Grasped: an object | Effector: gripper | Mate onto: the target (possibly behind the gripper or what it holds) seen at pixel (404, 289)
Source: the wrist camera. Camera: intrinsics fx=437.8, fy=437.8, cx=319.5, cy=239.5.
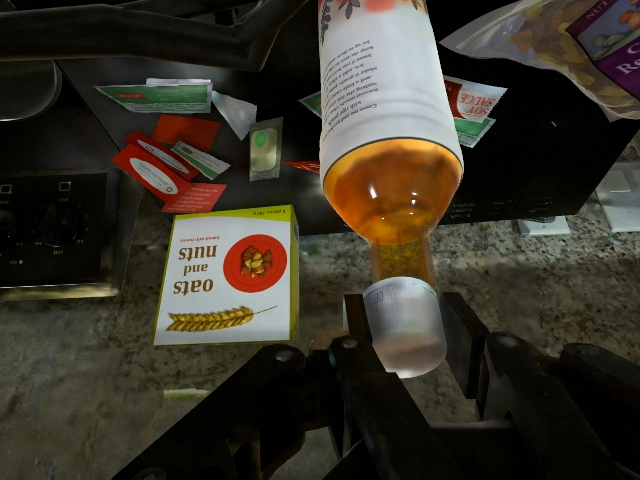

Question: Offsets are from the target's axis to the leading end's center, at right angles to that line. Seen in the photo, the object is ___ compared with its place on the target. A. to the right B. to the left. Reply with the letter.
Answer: B
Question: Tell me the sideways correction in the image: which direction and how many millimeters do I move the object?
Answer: Right, 3.8 mm
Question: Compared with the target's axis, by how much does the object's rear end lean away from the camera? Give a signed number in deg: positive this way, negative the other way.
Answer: -19
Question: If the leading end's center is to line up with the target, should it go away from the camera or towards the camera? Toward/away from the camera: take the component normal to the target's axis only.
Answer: Away
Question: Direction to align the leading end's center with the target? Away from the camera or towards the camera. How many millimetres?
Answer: 3.5 mm away
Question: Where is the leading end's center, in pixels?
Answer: (397, 303)
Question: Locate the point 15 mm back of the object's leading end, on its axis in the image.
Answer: (402, 334)
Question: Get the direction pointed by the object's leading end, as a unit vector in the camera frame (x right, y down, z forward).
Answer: [0.02, -0.65, 0.76]
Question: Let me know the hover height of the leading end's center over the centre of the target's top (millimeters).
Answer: 7.4
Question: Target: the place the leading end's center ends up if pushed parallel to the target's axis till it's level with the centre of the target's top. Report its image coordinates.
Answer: (395, 286)
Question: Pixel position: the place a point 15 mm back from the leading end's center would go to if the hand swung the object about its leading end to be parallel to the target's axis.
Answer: (402, 341)
